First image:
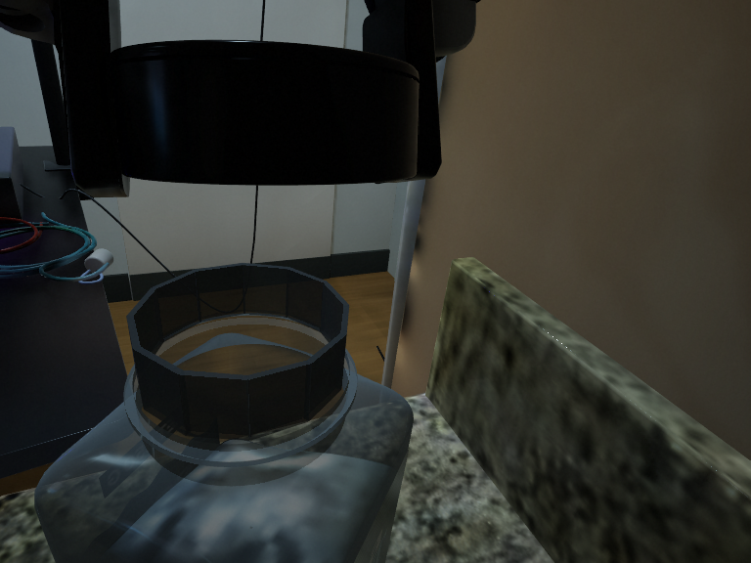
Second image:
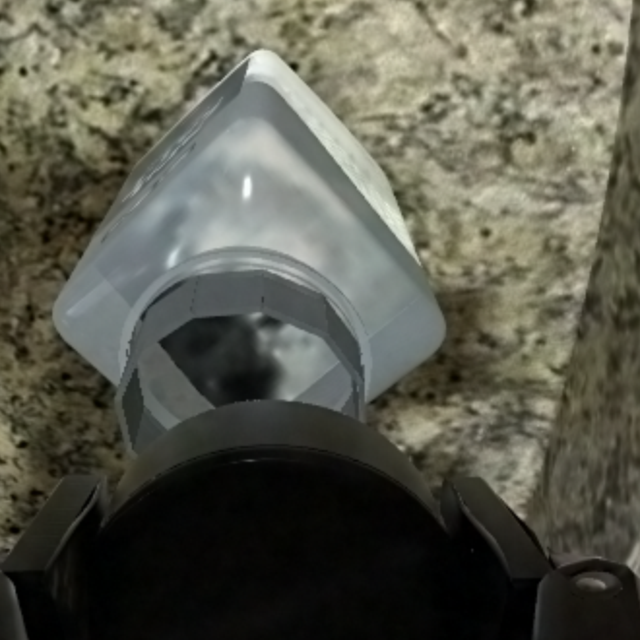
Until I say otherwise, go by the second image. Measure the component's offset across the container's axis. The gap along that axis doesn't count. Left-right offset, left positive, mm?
-6.6 mm

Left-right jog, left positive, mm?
6.6 mm

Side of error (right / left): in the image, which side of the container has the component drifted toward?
Right

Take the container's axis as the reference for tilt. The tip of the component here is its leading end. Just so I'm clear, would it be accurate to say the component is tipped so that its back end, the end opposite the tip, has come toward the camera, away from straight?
Yes

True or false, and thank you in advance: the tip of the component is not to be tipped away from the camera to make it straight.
True

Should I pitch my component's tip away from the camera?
No.

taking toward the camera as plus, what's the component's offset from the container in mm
-3.2 mm

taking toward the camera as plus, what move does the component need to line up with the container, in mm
+3.2 mm
